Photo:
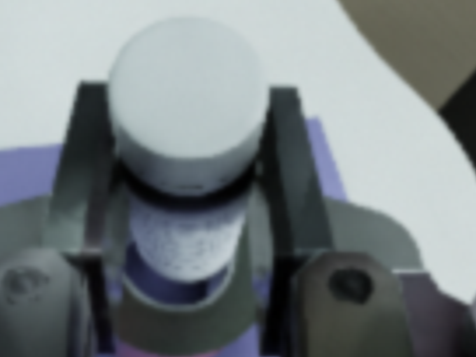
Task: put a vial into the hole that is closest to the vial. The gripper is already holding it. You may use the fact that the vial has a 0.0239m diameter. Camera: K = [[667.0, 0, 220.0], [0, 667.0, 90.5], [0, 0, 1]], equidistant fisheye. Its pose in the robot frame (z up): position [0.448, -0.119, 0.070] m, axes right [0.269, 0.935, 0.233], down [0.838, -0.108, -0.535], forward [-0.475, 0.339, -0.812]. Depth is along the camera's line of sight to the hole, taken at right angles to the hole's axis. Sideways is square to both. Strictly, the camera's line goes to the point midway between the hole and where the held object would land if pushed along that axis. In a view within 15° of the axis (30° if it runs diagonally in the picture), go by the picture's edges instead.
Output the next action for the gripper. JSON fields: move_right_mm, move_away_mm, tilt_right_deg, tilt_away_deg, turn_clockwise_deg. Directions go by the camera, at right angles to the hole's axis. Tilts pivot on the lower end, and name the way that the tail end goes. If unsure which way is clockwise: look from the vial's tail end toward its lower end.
{"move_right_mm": -0.5, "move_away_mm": -3.3, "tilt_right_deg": 7, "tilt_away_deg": 11, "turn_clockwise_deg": 0}

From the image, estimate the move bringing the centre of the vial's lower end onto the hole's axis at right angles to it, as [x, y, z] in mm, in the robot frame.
[2.2, -2.5, 0.0]

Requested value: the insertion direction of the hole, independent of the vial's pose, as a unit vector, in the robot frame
[0.00, 0.00, -1.00]

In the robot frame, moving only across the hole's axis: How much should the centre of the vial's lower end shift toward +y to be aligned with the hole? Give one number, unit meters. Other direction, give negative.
-0.0025

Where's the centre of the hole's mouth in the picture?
(175, 251)

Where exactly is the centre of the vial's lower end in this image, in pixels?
(186, 234)

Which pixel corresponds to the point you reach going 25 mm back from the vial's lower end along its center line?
(186, 204)

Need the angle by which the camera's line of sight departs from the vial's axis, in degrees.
14 degrees

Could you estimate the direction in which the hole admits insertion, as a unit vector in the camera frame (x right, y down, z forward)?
[-0.23, 0.54, 0.81]

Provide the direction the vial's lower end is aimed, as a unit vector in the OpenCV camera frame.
[-0.05, 0.45, 0.89]

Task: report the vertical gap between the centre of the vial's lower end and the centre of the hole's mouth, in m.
0.0048 m

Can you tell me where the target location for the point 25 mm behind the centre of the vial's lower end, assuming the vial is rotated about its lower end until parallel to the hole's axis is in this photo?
(209, 191)

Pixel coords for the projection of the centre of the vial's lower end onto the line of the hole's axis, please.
(178, 244)
